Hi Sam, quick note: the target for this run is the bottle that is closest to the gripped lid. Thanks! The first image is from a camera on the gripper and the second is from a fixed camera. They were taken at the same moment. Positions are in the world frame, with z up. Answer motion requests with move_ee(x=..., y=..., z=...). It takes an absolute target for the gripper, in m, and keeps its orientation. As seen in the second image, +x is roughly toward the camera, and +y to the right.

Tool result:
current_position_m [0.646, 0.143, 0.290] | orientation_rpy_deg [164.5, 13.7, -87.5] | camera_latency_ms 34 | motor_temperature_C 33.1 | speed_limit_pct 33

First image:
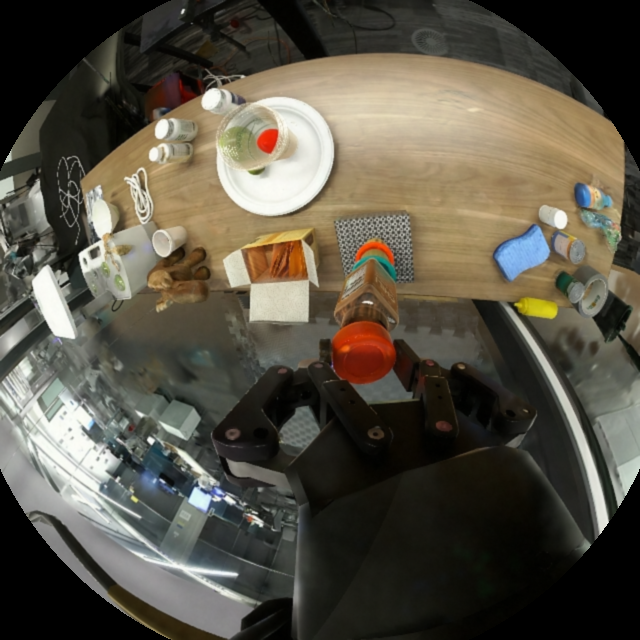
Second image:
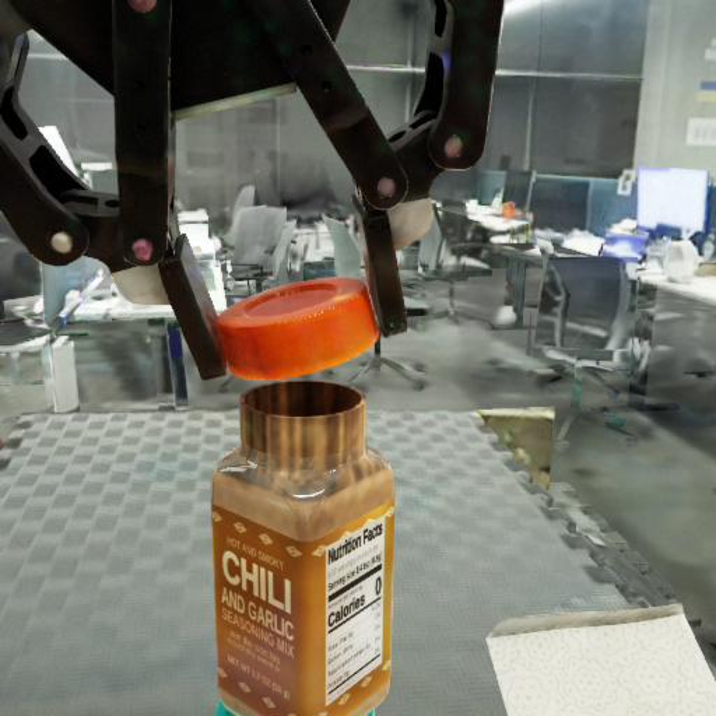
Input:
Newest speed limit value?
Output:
33%

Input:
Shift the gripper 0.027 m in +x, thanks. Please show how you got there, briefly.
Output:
Now at [0.646, 0.143, 0.290]
Move by [0.027, 0.000, 0.000]
x: 0.646 + 0.027 = 0.673
y: 0.143 + 0.000 = 0.143
z: 0.290 + 0.000 = 0.290
Answer: move_ee(x=0.673, y=0.143, z=0.290)
